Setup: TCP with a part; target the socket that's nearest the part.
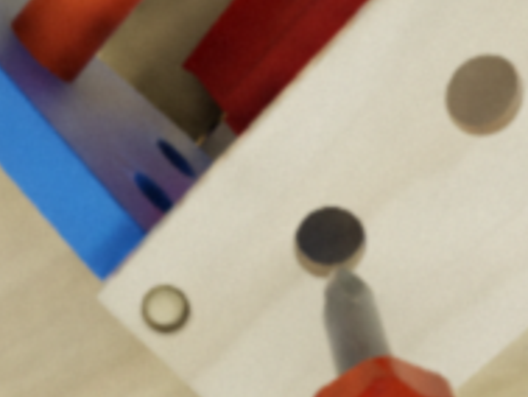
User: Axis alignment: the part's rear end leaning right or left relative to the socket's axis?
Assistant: right
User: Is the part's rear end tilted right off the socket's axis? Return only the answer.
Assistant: yes
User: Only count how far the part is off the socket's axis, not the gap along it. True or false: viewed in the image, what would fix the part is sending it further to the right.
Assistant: False
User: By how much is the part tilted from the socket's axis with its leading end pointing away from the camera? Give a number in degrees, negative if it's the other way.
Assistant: -9
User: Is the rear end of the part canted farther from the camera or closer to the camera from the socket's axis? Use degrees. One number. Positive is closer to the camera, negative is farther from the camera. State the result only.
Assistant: -9
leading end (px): x=339, y=276
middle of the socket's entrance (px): x=330, y=243
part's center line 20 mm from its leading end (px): x=353, y=326
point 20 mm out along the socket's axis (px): x=331, y=273
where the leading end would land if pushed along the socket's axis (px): x=338, y=242
